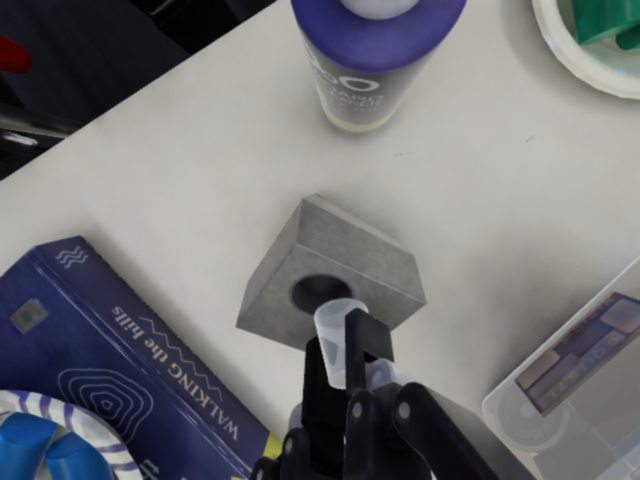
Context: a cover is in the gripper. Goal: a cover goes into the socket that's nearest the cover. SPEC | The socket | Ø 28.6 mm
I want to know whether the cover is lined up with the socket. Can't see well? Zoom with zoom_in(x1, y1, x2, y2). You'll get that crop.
zoom_in(260, 200, 430, 370)
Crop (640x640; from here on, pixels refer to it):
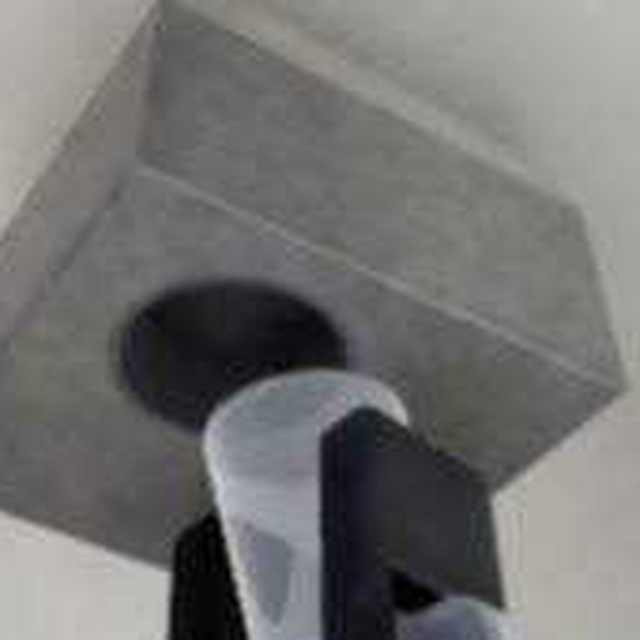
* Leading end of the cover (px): (305, 429)
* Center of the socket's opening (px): (232, 363)
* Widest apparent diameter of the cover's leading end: 204 px
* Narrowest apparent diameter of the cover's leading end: 112 px
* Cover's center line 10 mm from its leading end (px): (316, 500)
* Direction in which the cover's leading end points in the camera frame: [-0.09, -0.70, 0.71]
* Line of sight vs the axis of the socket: 49°
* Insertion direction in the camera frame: [0.04, -0.64, 0.77]
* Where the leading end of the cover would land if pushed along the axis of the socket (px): (304, 409)
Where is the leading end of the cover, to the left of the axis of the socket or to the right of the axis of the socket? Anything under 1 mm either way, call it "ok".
Right
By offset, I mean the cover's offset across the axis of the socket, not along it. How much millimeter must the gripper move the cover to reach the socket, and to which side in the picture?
9.2 mm to the left
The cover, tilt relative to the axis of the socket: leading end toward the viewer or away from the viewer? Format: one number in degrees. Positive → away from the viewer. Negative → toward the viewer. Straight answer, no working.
-5
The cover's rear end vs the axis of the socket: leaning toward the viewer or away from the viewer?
Away
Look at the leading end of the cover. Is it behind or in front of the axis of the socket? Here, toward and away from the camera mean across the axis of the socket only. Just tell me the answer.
Behind
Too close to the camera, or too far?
Too far.
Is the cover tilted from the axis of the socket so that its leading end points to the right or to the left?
Left
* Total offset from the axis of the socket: 12.5 mm
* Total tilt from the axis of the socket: 9°
